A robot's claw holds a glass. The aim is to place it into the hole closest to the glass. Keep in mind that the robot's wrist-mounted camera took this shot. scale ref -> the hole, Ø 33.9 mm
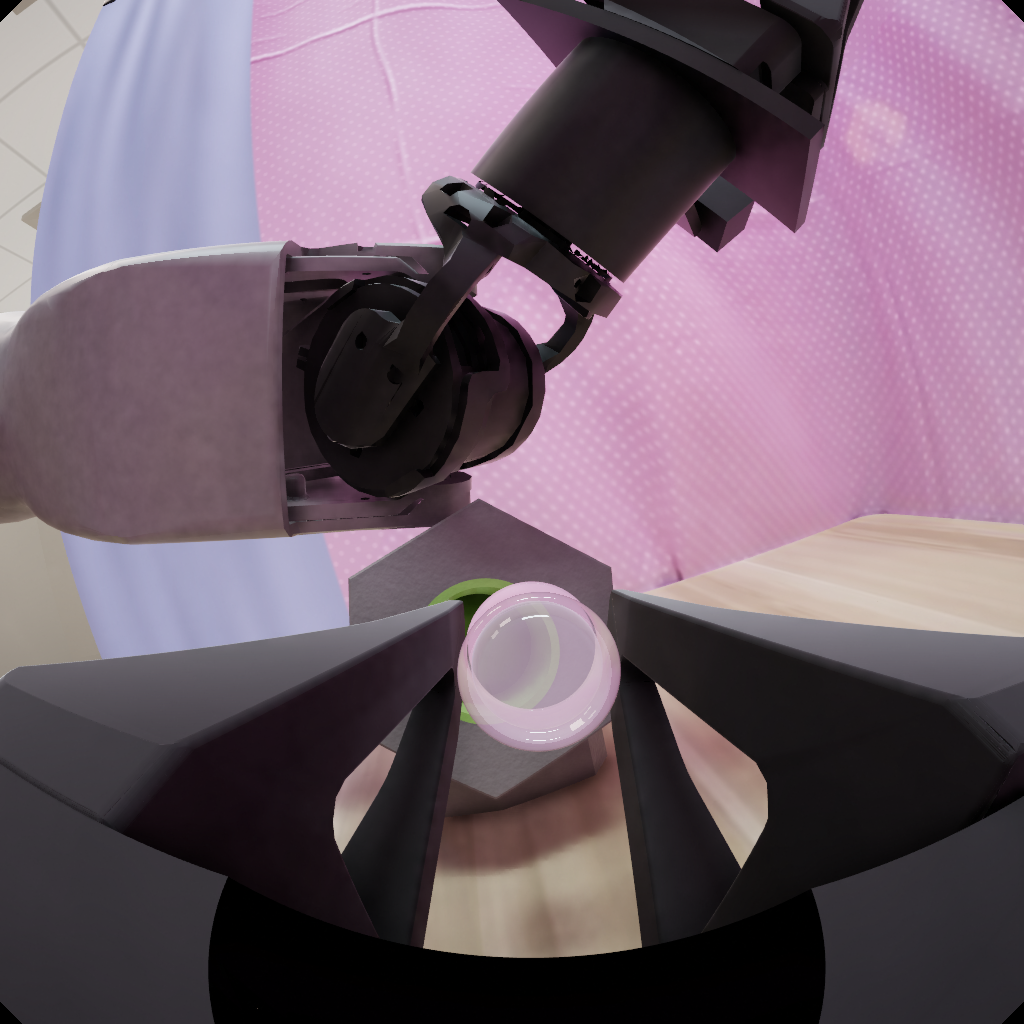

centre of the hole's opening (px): (486, 652)
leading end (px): (531, 646)
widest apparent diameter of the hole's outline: 131 px
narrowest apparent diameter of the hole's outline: 128 px
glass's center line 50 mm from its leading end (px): (536, 671)
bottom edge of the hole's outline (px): (486, 716)
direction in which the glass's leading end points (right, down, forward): [0.02, 0.20, 0.98]
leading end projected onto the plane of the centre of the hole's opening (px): (529, 646)
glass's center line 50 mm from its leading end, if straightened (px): (584, 663)
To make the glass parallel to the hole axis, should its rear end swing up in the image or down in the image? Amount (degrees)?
up, 1°
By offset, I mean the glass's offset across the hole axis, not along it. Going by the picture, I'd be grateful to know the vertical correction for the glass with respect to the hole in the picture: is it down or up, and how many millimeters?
Down, 1.5 mm
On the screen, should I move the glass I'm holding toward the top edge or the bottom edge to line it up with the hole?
bottom
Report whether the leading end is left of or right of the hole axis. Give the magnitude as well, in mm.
right, 11.2 mm
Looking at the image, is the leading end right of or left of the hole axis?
right
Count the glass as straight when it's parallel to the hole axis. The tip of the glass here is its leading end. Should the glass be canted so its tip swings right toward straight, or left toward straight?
Left
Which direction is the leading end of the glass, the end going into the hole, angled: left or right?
right
